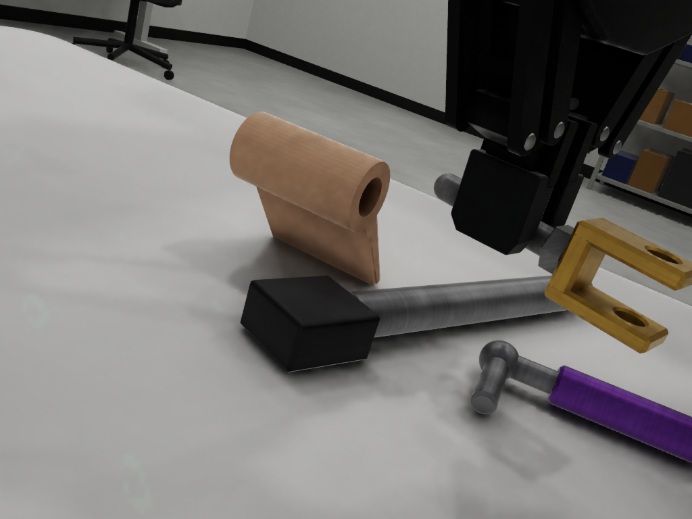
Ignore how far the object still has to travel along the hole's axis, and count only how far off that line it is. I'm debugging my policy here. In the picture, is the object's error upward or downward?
Upward

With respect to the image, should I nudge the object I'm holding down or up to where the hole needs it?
down

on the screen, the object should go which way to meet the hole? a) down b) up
a

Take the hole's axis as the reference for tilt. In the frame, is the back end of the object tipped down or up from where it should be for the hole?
down

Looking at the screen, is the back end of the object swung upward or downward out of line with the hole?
downward

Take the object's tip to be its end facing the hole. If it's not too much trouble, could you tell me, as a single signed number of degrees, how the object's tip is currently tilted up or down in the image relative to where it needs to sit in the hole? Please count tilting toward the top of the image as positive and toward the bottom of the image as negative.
+6°

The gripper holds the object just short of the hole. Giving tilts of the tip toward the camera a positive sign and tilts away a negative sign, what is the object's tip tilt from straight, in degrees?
-12°
